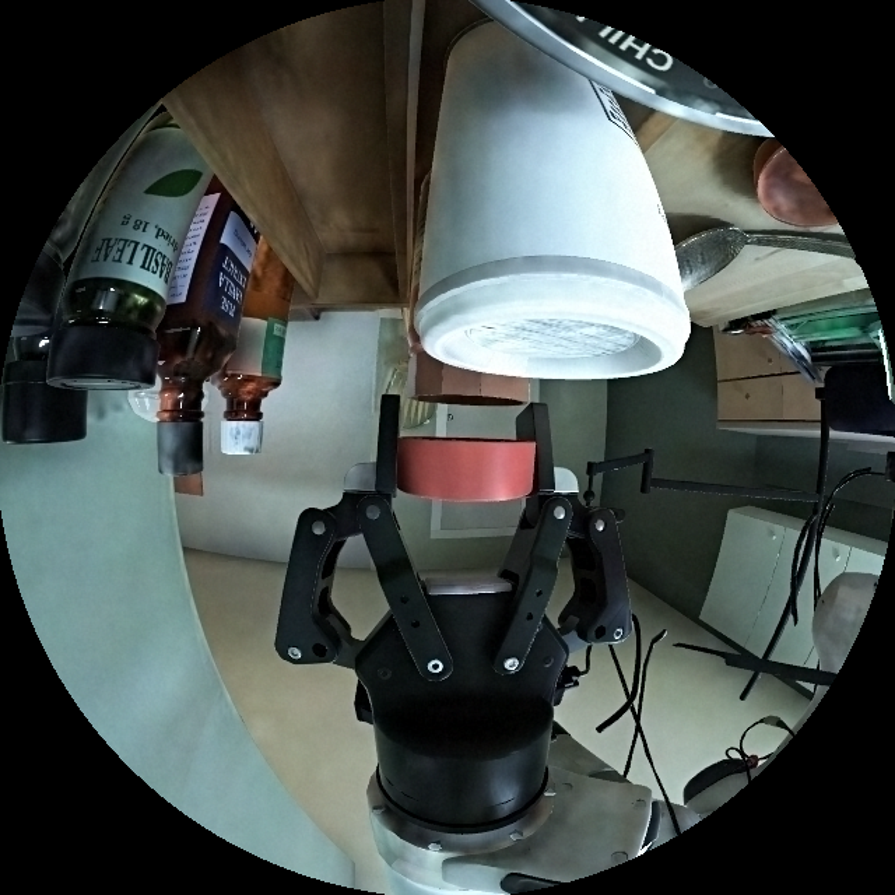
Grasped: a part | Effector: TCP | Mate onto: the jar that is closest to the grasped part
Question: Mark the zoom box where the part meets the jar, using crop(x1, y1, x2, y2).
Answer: crop(350, 310, 580, 540)
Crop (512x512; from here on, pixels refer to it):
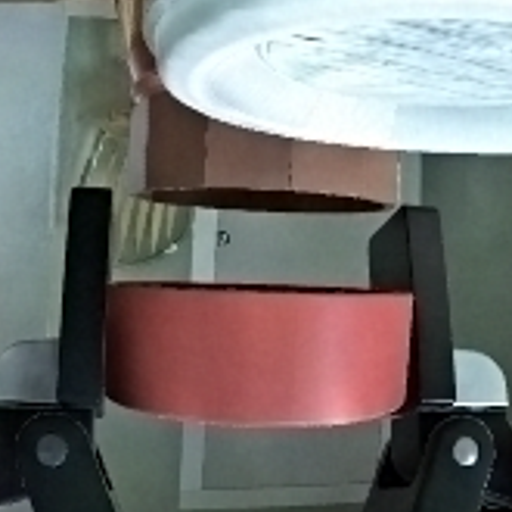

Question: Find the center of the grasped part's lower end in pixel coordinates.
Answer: [255, 286]

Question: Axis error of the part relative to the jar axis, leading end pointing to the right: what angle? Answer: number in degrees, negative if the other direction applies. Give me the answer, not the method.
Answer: -1

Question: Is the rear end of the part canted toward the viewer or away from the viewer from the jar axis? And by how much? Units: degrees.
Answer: toward, 1°

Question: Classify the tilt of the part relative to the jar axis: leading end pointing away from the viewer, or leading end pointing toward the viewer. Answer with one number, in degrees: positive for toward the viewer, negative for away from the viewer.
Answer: -1

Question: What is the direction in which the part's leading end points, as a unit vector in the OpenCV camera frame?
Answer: [0.03, -1.00, -0.05]

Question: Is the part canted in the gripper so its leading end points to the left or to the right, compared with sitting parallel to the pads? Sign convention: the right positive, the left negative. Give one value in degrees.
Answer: -1

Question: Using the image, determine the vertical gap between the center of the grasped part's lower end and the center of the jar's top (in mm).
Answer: 15 mm

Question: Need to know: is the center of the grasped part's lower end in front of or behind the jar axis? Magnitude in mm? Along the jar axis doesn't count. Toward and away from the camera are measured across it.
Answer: Can't tell exactly from this view: somewhere between 19 mm in front and 9 mm behind. A closer look or another angle would help.

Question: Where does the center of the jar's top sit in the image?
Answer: [262, 202]

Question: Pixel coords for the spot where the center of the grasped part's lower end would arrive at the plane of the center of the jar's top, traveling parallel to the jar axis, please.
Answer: [259, 199]

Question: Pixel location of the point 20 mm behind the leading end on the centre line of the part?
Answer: [251, 397]

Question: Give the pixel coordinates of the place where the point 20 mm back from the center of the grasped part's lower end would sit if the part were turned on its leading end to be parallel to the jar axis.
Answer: [250, 397]
